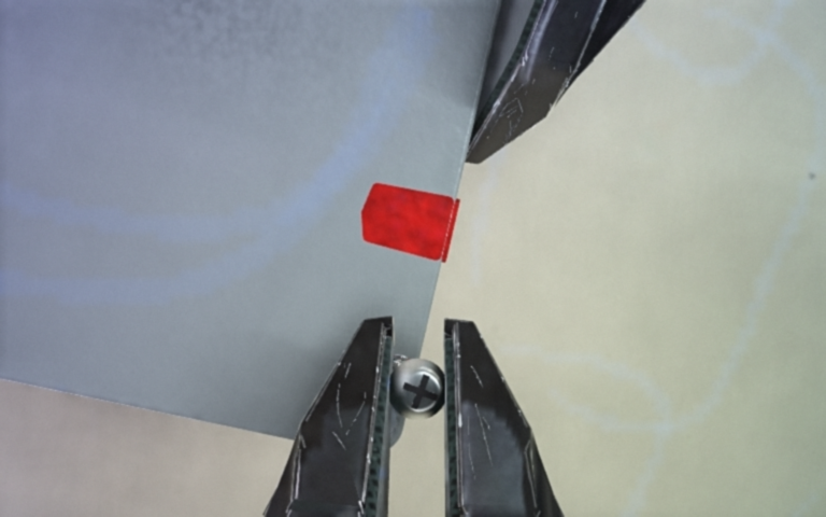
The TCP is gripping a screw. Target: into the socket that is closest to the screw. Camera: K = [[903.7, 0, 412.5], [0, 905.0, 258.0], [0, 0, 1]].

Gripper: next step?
Move the screw 3.9 mm left and 7.4 mm toward the bottom of the picture. Then slide it straight in.
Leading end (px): [396, 368]
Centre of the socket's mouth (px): [368, 419]
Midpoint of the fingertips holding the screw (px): [418, 324]
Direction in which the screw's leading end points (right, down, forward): [-0.13, 0.01, 0.99]
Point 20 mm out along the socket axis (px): [381, 447]

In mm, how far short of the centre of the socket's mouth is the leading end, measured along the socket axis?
Can't tell exactly when looking along the axis: roughly 0 to 13 mm. A side view would help.
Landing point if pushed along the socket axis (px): [395, 367]
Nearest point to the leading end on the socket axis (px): [369, 421]
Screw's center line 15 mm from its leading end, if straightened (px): [409, 382]
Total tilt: 0.5°
